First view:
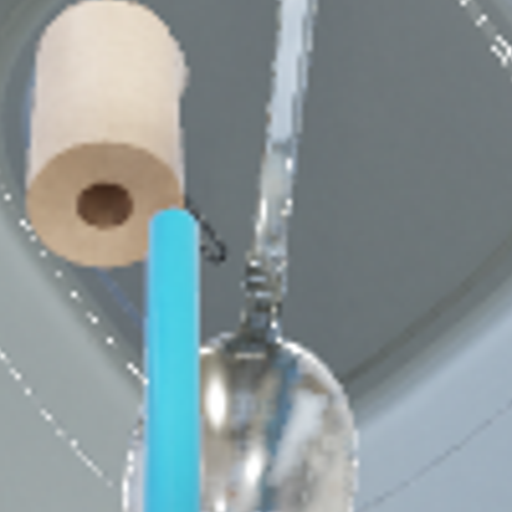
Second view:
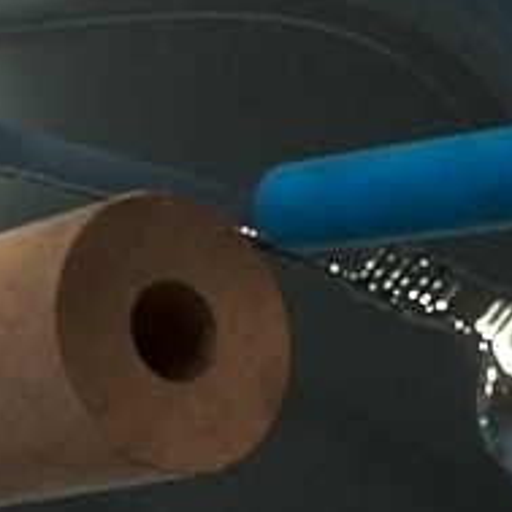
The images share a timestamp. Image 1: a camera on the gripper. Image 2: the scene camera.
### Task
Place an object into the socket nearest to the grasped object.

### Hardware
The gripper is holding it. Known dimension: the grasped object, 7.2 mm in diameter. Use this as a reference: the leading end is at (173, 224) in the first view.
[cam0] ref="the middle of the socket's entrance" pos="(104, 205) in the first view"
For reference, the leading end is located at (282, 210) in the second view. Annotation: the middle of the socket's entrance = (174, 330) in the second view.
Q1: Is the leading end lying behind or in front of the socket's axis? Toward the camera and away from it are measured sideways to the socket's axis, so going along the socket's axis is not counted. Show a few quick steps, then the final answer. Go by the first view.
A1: The first view: leading end at (173, 224), socket at (104, 205)
The second view: leading end at (282, 210), socket at (174, 330)
Let g be the gap along the axis, d the offset away from the first view's camera, and s the offset to the right in the first view
s ≈ 10.0 mm
In the first view it looks 2.6 mm out along the axis: 0.56 g + 0.83 d - 0.03 s = 2.6
In the second view it looks -7.4 mm across the axis (down is positive): 0.82 d - 0.57 s = -7.4
Solving: g = 8.3 mm, d = -2.1 mm
Answer: in front
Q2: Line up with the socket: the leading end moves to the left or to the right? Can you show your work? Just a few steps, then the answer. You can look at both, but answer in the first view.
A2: Leading end at (173, 224), socket at (104, 205)
Gap along the axis ≈ 8.1 mm
Pushed straight in, it lands at (172, 193)
Its miss has a component of 67.3 px to the right
Scale that way ≈ 6.73 px/mm
Offset = 67.3 / 6.73 = 10.0 mm
Answer: left
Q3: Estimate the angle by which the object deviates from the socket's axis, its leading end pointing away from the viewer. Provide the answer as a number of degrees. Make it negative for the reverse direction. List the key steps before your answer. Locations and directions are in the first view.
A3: Leading end at (173, 224)
50 mm back along its center line: (172, 485)
If it were straight, that would be at (183, 458)
The difference has a component of 28.0 px away from the viewer
At about 5.87 px/mm, that's 28.0 / 5.87 = 4.8 mm
Its rear end leans asin(4.8 / 50) = 6° that way, so its leading end points toward the viewer
Answer: -6
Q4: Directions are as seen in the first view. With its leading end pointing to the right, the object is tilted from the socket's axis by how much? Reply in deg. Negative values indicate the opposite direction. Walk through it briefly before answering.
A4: Leading end at (173, 224)
50 mm back along its center line: (172, 485)
If it were straight, that would be at (183, 458)
The difference has a component of 10.8 px to the left
At about 8.1 px/mm, that's 10.8 / 8.1 = 1.3 mm
Its rear end leans asin(1.3 / 50) = 1° that way, so its leading end points to the right
Answer: 1
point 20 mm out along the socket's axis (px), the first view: (103, 285)
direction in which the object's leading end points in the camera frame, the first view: [0.00, -0.82, 0.57]
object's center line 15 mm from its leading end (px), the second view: (426, 189)
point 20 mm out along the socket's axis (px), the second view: (344, 291)
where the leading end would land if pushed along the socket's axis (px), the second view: (216, 228)
